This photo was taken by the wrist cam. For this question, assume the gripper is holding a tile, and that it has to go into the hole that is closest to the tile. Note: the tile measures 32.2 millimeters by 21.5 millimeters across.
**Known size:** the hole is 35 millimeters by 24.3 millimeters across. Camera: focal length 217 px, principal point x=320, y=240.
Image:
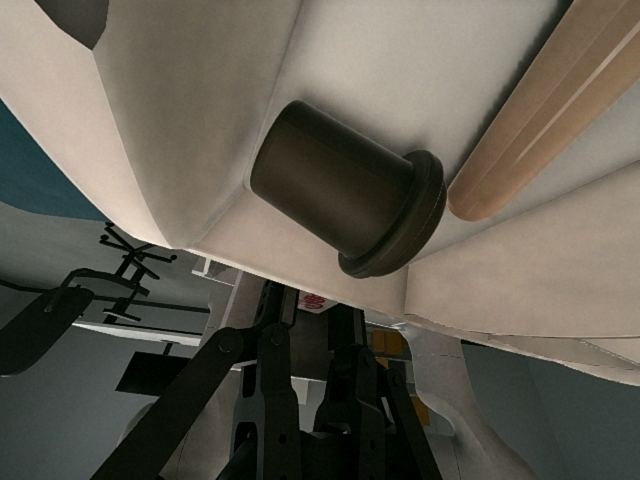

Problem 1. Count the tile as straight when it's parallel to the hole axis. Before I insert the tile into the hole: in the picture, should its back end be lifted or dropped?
Dropped
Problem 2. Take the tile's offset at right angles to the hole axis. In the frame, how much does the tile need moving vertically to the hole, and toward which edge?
1.3 mm, toward the top edge
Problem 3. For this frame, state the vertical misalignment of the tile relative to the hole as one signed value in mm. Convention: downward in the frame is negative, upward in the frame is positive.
-1.3 mm
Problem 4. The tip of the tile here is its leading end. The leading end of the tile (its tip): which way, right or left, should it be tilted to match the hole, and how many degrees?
Right, 4.8°
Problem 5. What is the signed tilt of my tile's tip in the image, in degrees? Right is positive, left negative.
-4.8°
